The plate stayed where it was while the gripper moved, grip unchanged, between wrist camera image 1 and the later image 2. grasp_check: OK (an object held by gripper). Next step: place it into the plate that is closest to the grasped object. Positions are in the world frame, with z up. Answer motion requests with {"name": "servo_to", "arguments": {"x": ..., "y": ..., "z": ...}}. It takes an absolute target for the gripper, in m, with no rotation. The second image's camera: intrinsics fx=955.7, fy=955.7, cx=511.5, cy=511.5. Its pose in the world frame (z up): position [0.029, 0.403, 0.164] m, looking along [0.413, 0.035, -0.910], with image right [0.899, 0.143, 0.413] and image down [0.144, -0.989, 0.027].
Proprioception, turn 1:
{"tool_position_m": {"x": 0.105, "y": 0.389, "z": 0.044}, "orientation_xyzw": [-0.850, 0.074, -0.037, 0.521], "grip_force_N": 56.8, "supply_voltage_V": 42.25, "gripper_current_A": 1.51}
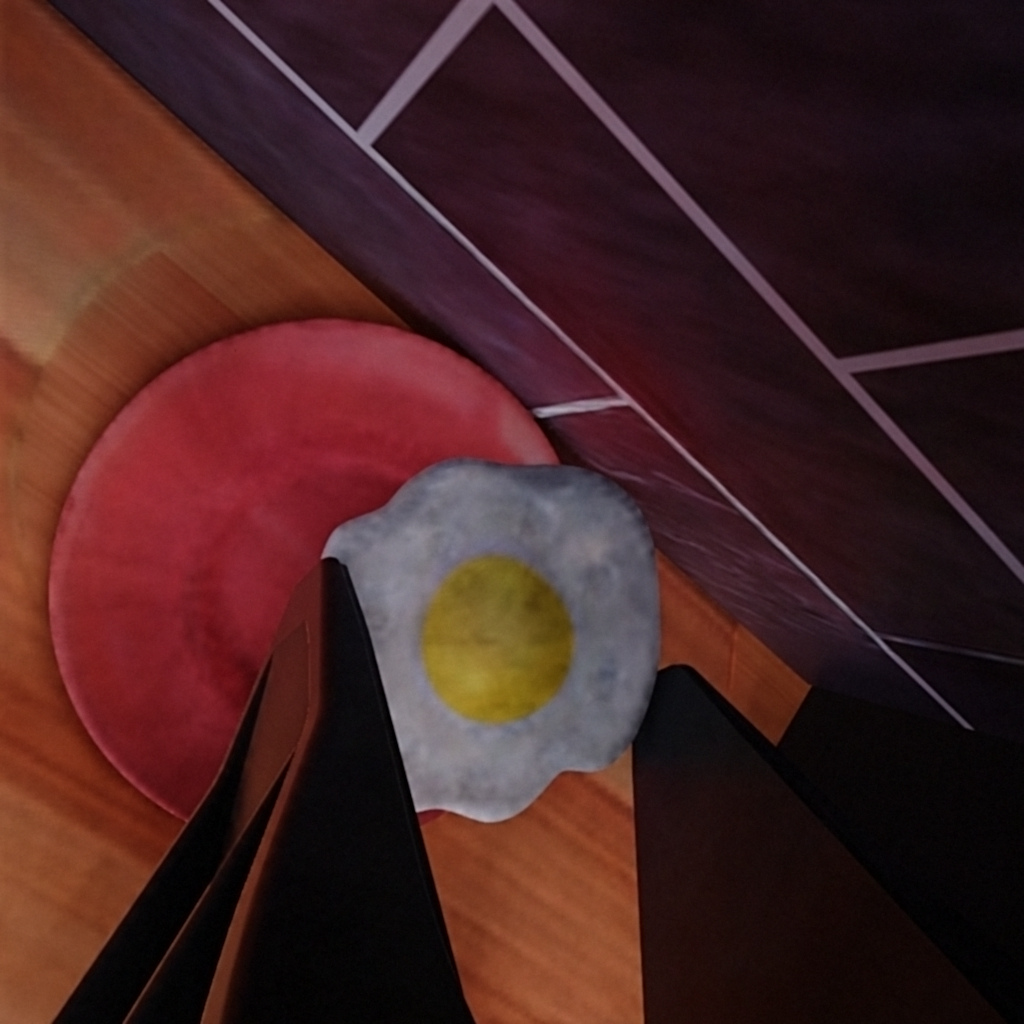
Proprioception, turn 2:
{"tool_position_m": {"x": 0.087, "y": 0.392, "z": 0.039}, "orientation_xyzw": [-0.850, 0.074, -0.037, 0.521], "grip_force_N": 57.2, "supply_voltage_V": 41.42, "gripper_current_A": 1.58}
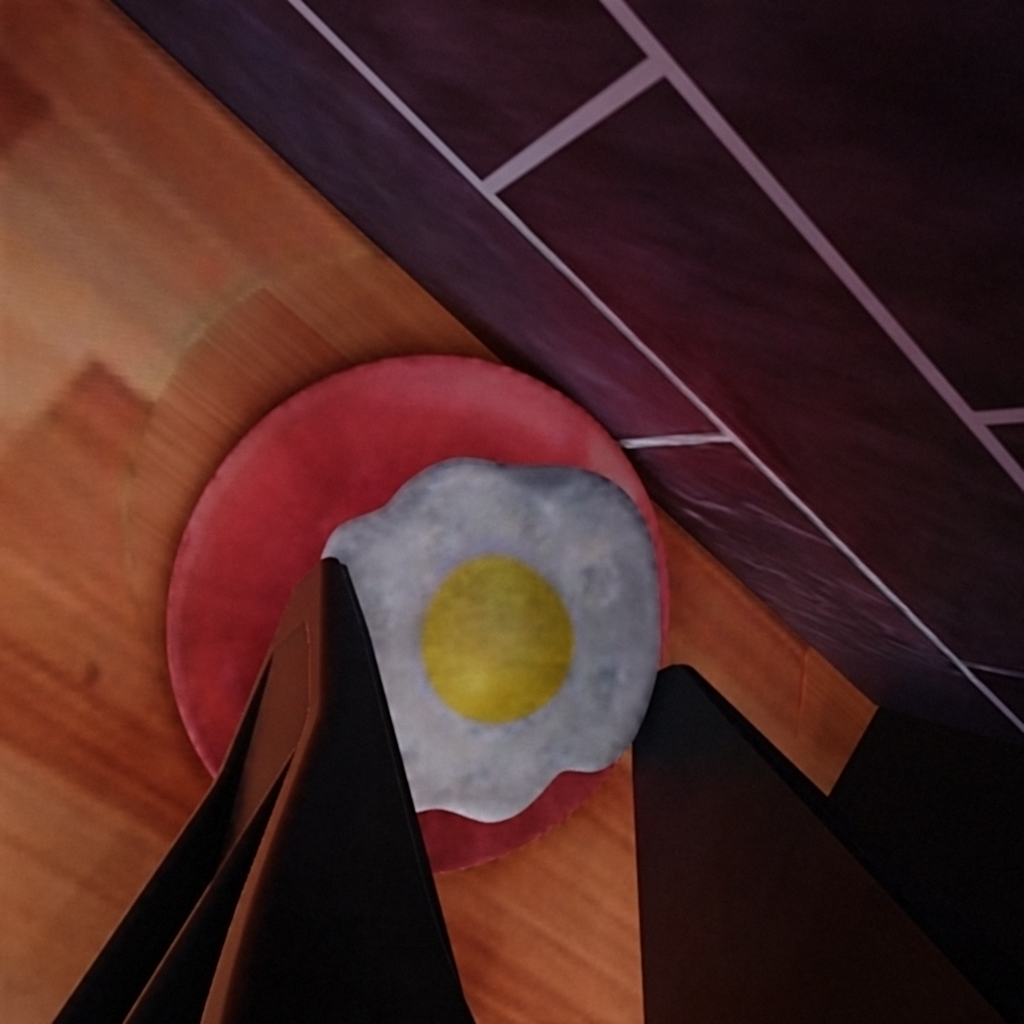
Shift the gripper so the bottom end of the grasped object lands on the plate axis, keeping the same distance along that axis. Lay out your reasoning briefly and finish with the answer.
Now at {"x": 0.087, "y": 0.392, "z": 0.039}
Move by {"x": 0.008, "y": -0.002, "z": 0.000}
x: 0.087 + 0.008 = 0.095
y: 0.392 - 0.002 = 0.390
z: 0.039 + 0.000 = 0.039
Final answer: {"name": "servo_to", "arguments": {"x": 0.095, "y": 0.390, "z": 0.039}}
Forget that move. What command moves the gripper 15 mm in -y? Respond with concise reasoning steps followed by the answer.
Now at {"x": 0.087, "y": 0.392, "z": 0.039}
Move by {"x": 0.000, "y": -0.015, "z": 0.000}
x: 0.087 + 0.000 = 0.087
y: 0.392 - 0.015 = 0.377
z: 0.039 + 0.000 = 0.039
Final answer: {"name": "servo_to", "arguments": {"x": 0.087, "y": 0.377, "z": 0.039}}
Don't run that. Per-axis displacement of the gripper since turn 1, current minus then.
{"x": -0.018, "y": 0.003, "z": -0.005}
